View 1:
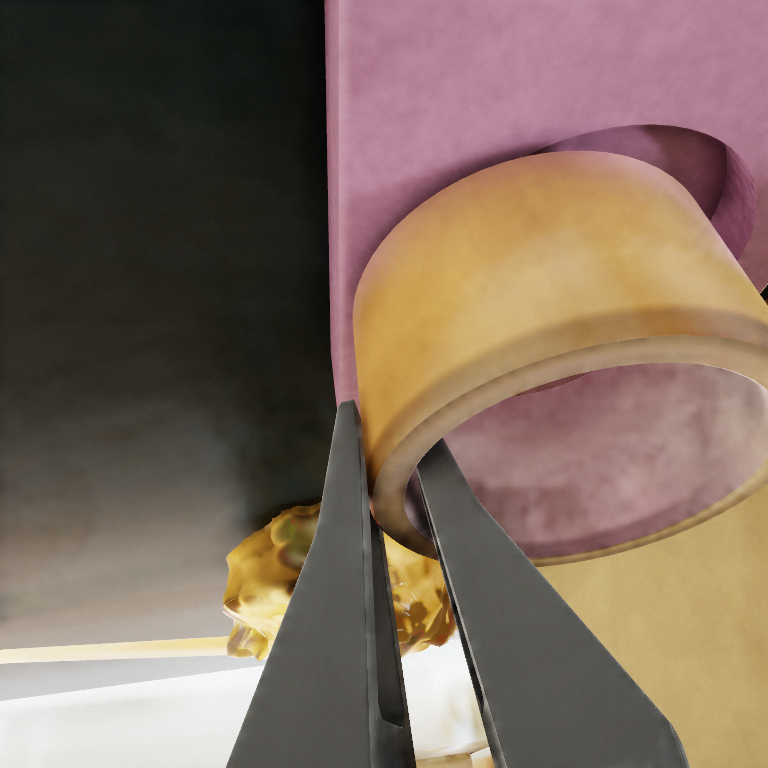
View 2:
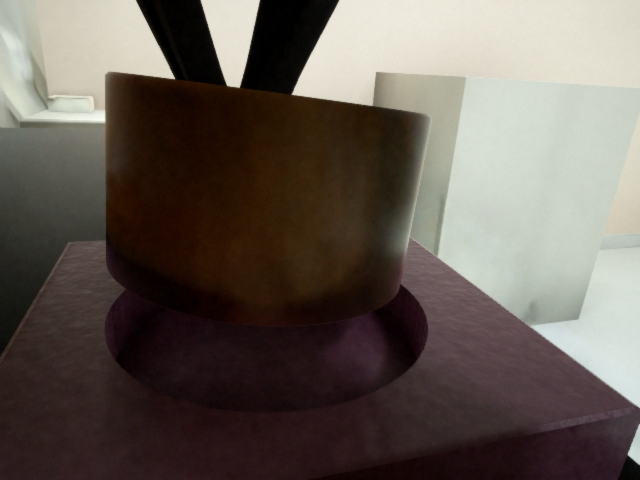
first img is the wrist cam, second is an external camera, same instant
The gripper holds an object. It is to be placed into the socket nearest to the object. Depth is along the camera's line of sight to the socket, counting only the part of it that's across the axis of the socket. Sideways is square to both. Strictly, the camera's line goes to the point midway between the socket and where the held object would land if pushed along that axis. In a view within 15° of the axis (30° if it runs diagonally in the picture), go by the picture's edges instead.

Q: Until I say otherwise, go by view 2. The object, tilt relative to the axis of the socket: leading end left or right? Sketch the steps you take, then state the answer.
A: Leading end at x=260, y=260
30 mm back along its center line: x=269, y=160
If it were straight, that would be at x=261, y=160
The difference has a component of 8.2 px right
At about 3.62 px/mm, that's 8.2 / 3.62 = 2.3 mm
Its back end leans asin(2.3 / 30) = 4° that way, so its leading end points left
So: left
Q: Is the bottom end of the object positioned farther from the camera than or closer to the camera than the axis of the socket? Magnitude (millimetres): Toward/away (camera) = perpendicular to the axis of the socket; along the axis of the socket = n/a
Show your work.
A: View 2: leading end at x=260, y=260, socket at x=272, y=304
View 1: leading end at x=525, y=308, socket at x=574, y=279
Let g be the gap along the axis, d the offset away from view 2's camera, and s the offset to the right in view 2
s ≈ -3.8 mm
In view 2 it looks 13.0 mm out along the axis: 0.88 g + 0.48 d + 0.01 s = 13.0
In view 1 it looks 1.9 mm out along the axis: 0.79 g - 0.41 d - 0.45 s = 1.9
Solving: g = 7.3 mm, d = 13.7 mm
So: farther, 13.7 mm
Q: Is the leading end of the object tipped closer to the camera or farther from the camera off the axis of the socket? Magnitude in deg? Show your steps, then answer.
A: If it were straight, the object would be seen about 67° from end-on
It's seen about 70° from end-on
Its back end leans 70 - 67 = 3° farther from the camera, so its leading end points closer to the camera
So: closer, 3°
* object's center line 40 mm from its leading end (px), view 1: x=573, y=448
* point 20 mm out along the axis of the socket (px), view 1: x=600, y=343
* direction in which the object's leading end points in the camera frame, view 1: [-0.09, -0.78, 0.62]
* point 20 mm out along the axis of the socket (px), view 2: x=274, y=236
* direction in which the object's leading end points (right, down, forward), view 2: [-0.13, 0.95, 0.28]
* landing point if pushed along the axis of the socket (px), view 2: x=260, y=282
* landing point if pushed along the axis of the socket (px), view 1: x=518, y=286
